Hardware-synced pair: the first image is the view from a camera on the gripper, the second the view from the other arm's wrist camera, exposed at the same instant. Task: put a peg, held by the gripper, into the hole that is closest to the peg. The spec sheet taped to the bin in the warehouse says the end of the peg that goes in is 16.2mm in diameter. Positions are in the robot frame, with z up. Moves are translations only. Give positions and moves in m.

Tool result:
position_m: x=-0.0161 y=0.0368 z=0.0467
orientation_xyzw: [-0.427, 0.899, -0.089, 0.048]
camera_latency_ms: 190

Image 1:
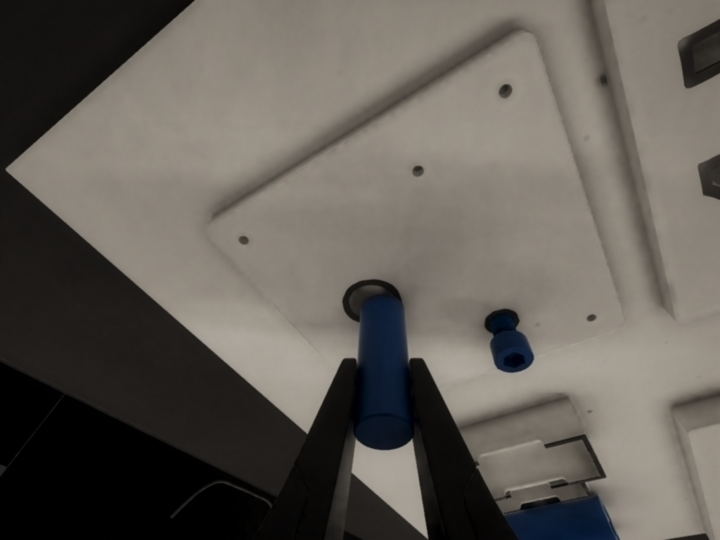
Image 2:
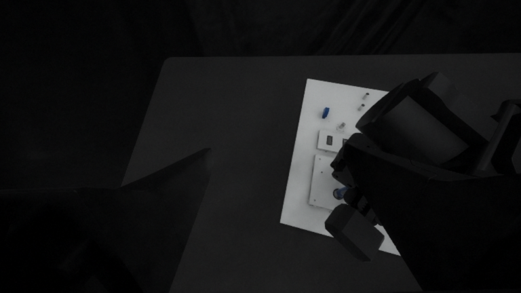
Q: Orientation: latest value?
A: [-0.427, 0.899, -0.089, 0.048]

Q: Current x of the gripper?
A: -0.0161

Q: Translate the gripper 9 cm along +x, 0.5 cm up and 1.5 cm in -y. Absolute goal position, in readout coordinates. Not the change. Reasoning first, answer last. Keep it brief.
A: Now at x=-0.0161 y=0.0368 z=0.0467
Move by x=0.0900 y=-0.0150 z=0.0050
x: -0.0161 + 0.0900 = 0.0739
y: 0.0368 - 0.0150 = 0.0218
z: 0.0467 + 0.0050 = 0.0517
So: x=0.0739 y=0.0218 z=0.0517
